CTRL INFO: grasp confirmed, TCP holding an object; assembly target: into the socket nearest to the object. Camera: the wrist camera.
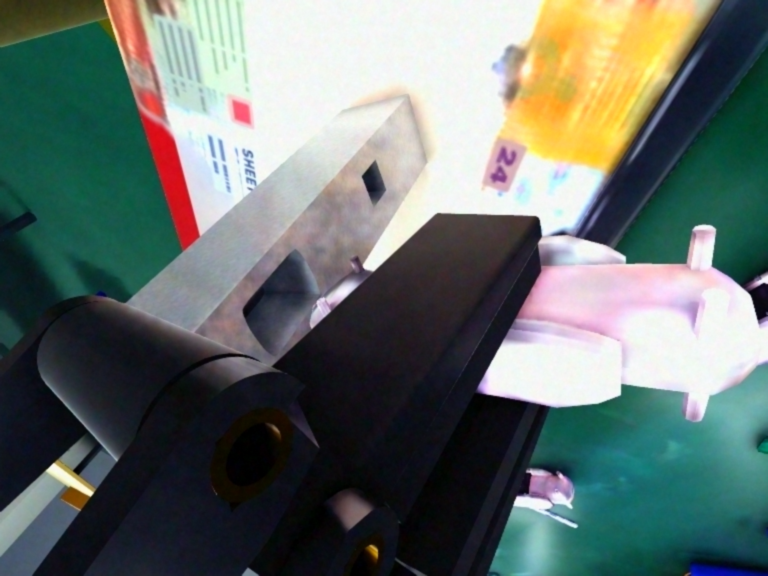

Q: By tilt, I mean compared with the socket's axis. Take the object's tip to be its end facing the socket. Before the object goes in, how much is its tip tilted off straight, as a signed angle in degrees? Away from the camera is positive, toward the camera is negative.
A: +2°
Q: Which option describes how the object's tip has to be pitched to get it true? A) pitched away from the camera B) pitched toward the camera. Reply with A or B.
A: B
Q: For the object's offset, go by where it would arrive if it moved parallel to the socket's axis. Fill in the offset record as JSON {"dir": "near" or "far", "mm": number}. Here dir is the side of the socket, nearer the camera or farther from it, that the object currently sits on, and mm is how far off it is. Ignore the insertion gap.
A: {"dir": "near", "mm": 1.5}
